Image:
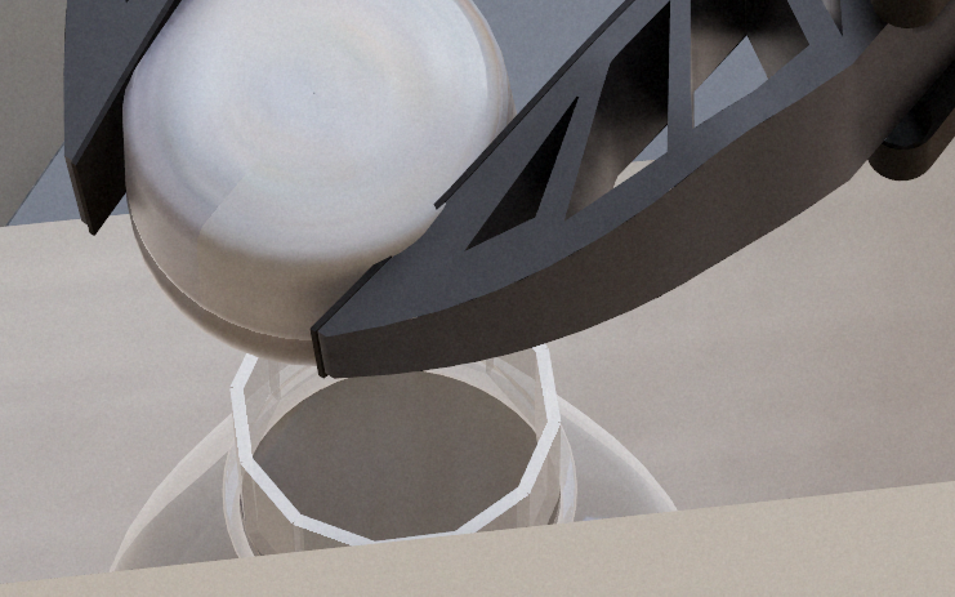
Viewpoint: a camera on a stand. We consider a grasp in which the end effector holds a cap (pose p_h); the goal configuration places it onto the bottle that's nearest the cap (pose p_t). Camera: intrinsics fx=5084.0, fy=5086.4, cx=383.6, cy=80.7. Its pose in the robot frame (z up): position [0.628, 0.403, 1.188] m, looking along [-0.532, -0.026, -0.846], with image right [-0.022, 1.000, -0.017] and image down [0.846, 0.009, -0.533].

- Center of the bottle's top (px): (396,404)
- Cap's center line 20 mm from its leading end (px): (314,96)
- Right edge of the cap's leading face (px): (526,178)
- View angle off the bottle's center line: 29°
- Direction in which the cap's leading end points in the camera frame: [0.06, 0.48, 0.87]
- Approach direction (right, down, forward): [0.02, 0.53, 0.85]
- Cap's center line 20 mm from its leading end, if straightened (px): (322,87)
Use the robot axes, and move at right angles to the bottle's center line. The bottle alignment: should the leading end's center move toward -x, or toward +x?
+x
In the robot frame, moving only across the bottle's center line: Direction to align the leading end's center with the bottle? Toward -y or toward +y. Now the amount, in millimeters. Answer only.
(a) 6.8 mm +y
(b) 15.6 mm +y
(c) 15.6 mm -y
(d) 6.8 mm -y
a
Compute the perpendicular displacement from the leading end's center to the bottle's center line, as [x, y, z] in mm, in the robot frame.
[10.3, 6.8, 0.0]
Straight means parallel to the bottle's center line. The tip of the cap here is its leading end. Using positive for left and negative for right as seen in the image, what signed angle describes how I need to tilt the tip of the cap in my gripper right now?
2°
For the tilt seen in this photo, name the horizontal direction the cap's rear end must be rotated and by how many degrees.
Right, 2°
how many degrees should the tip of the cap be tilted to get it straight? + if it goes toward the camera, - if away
+3°
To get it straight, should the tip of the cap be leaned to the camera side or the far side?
Lean it 3° to the camera side.
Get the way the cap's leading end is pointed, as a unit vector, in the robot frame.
[-0.06, 0.04, -1.00]
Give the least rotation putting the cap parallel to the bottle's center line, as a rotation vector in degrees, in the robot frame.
[-2, -3, 0]
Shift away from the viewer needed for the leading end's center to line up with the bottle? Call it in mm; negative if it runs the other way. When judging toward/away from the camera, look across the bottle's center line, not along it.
-10.7
